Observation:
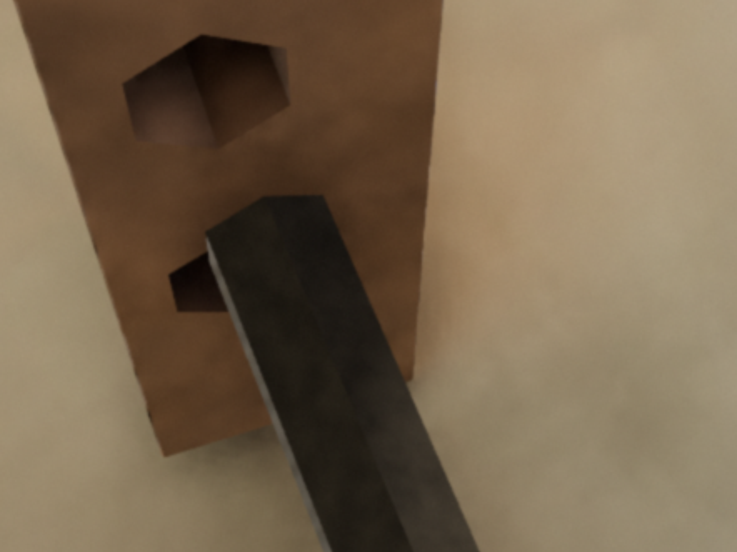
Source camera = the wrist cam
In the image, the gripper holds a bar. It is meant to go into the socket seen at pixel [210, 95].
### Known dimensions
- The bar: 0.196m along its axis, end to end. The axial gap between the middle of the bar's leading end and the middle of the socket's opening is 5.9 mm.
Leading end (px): [265, 229]
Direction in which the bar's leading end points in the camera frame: [-0.43, -0.84, 0.34]
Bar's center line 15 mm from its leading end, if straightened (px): [327, 402]
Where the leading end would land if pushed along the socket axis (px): [244, 167]
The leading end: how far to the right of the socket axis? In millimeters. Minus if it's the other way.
1
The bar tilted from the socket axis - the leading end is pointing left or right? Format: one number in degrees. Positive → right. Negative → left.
-2.7
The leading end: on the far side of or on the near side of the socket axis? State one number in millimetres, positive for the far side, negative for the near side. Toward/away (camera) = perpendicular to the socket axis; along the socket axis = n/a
9
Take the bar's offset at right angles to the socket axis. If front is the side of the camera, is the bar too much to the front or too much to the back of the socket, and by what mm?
Too much to the back, 9 mm.
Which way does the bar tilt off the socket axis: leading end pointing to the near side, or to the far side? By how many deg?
6.7° to the near side
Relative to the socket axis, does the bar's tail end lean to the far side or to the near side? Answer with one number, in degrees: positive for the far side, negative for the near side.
6.7
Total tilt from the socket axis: 7.2°
